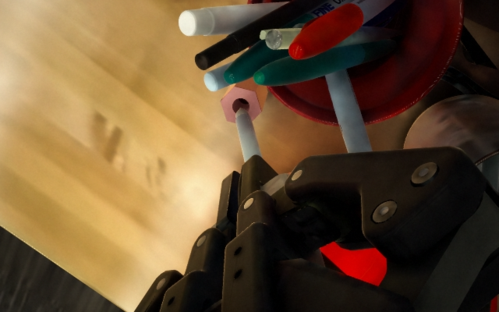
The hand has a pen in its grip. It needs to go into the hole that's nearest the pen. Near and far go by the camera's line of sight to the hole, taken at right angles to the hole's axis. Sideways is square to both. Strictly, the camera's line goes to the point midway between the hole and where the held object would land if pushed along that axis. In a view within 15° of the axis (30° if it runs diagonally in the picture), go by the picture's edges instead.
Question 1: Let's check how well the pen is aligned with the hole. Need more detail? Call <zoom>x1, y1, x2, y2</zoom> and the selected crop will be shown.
<zoom>180, 70, 280, 170</zoom>
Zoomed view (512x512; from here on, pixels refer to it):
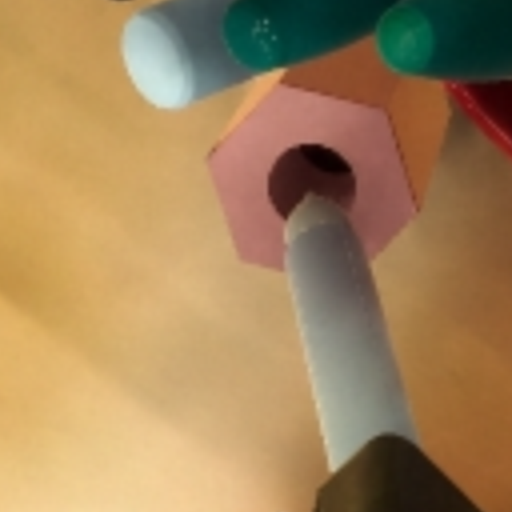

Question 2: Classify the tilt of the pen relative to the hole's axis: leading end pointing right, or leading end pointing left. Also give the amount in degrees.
18° left

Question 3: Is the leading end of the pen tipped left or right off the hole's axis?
Left

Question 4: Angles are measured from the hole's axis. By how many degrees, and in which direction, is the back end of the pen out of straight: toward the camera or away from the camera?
5°, away from the camera

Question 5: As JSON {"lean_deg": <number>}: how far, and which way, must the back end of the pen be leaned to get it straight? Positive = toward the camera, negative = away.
{"lean_deg": 5}

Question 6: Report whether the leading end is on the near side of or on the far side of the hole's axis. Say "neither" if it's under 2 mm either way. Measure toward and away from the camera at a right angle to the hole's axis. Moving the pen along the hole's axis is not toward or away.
neither

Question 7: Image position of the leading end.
(309, 193)

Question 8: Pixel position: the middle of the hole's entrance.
(311, 187)

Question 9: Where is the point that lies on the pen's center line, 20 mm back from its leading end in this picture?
(333, 289)

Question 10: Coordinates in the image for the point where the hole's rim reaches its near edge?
(330, 148)

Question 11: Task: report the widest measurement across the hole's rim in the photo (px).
90

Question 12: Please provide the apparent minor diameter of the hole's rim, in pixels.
85

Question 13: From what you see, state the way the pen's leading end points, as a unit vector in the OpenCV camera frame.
[-0.13, -0.54, 0.83]

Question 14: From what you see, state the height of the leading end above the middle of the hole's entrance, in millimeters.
1.4

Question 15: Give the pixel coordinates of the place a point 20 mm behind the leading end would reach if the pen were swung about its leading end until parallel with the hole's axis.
(282, 250)

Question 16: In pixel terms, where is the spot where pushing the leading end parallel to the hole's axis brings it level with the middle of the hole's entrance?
(311, 190)

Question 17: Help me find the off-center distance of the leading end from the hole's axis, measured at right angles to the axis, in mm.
0.3
